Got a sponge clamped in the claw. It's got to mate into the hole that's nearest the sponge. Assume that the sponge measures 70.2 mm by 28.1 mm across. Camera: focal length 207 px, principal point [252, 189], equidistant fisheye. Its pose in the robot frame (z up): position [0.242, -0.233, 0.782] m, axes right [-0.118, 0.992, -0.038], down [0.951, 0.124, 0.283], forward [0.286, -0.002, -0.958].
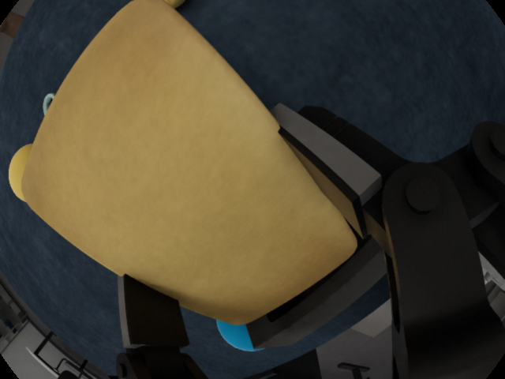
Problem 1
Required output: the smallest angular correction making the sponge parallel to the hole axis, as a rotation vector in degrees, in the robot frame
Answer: [-2, 6, 10]
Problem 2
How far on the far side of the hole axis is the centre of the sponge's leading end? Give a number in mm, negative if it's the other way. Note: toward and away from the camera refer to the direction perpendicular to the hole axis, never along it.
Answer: 2.1
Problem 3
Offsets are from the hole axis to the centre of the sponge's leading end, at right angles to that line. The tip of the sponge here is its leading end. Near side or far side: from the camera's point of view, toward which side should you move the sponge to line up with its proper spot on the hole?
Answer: Near side
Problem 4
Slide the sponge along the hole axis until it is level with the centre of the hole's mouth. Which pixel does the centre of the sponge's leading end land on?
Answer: [299, 276]
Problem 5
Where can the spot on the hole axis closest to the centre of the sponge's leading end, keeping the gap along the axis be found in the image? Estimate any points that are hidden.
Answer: [296, 261]
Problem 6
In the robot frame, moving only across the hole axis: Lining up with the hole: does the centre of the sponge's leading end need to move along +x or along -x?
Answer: -x
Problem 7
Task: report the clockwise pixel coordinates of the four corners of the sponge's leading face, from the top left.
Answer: [236, 284], [327, 217], [357, 253], [246, 325]
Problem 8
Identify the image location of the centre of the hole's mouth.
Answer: [306, 265]
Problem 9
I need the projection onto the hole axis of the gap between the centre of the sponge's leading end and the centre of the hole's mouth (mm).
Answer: 8.6
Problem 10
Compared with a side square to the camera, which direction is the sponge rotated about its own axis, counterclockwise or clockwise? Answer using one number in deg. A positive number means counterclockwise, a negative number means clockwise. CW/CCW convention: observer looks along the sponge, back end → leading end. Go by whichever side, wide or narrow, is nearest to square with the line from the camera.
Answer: -25
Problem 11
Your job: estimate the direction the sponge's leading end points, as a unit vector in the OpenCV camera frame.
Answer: [0.62, 0.61, 0.49]
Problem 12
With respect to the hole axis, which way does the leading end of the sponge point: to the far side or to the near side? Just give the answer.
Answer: Far side
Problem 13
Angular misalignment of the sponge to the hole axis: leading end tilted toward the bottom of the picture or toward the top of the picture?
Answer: Down
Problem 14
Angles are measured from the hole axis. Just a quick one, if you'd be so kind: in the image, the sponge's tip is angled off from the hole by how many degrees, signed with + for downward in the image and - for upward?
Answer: +12°
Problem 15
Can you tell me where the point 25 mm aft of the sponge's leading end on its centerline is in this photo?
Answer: [257, 252]
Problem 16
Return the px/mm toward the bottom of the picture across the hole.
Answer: 1.9
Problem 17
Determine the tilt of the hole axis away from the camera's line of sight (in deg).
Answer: 36
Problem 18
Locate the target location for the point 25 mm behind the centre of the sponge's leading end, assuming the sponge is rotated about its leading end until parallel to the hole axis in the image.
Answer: [251, 263]
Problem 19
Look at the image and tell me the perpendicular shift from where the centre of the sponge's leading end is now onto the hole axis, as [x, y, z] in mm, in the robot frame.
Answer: [-6.1, 2.6, -2.1]
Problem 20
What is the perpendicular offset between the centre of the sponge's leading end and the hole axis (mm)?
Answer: 7.0
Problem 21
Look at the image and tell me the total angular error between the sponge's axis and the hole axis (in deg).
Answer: 12
